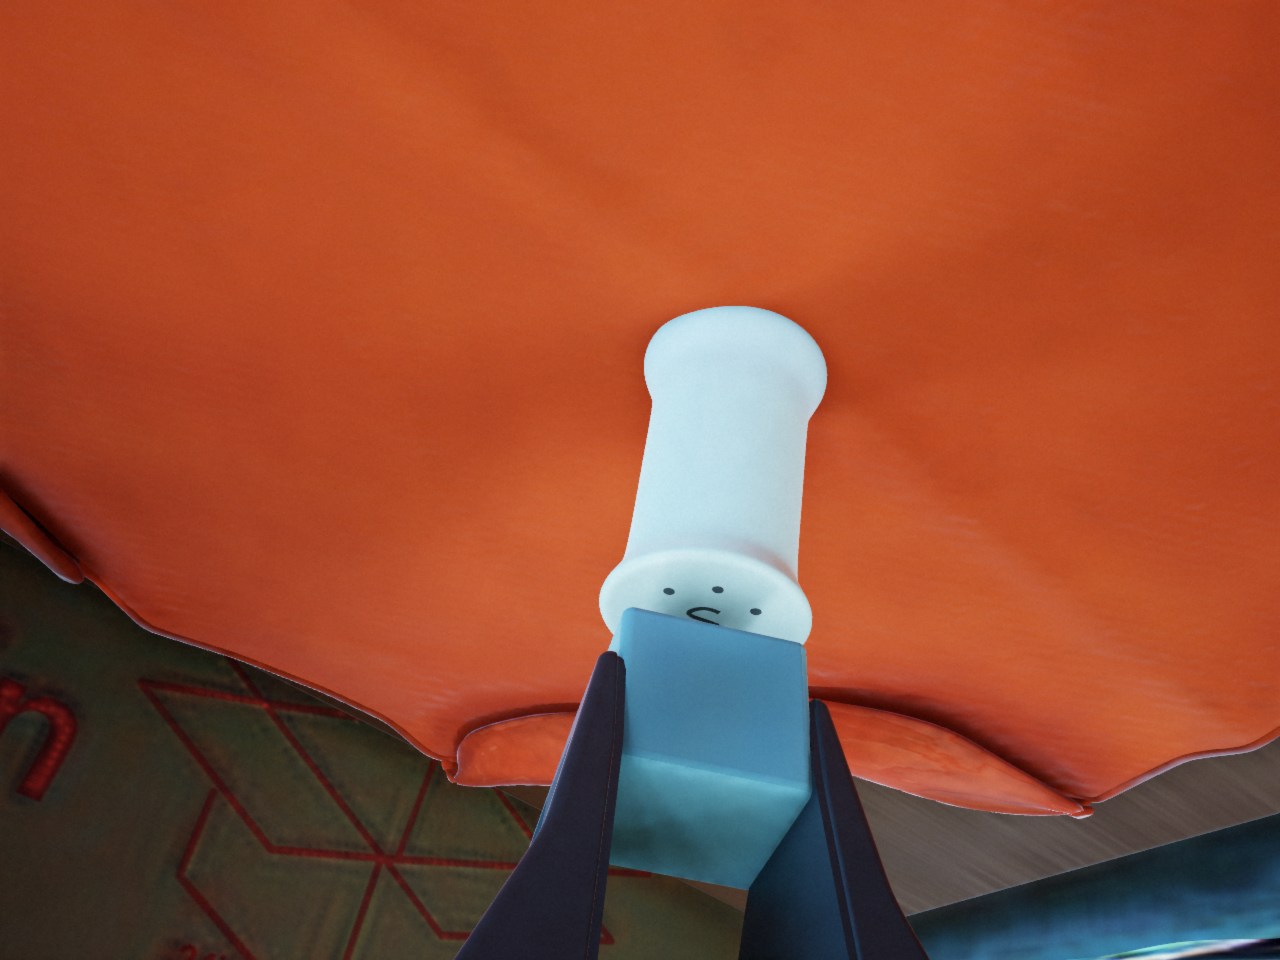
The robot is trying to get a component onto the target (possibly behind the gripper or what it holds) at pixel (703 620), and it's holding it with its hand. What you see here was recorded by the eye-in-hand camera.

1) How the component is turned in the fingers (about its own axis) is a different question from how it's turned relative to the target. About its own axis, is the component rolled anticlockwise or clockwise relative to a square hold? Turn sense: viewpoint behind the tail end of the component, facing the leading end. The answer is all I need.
Anticlockwise
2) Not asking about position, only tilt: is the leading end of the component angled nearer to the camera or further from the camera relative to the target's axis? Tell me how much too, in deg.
7° further
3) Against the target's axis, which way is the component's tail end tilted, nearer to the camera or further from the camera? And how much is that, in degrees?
7° nearer
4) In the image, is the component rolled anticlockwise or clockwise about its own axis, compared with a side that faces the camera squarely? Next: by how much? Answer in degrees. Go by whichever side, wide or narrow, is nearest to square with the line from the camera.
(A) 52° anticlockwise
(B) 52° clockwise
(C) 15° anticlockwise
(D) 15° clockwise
D
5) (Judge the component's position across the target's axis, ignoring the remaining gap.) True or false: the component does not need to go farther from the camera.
False
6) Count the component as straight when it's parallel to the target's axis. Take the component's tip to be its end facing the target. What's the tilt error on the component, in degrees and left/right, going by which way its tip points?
5° left
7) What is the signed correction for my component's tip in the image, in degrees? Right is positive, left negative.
5°
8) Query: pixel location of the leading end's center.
(691, 676)
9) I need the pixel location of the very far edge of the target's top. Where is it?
(696, 676)
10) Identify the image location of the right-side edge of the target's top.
(811, 635)
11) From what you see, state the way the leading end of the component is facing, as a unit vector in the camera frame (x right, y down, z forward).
[0.05, -0.68, 0.73]
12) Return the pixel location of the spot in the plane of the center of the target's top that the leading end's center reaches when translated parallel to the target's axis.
(700, 611)
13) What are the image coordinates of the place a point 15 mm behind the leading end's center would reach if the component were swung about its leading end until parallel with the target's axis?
(678, 780)
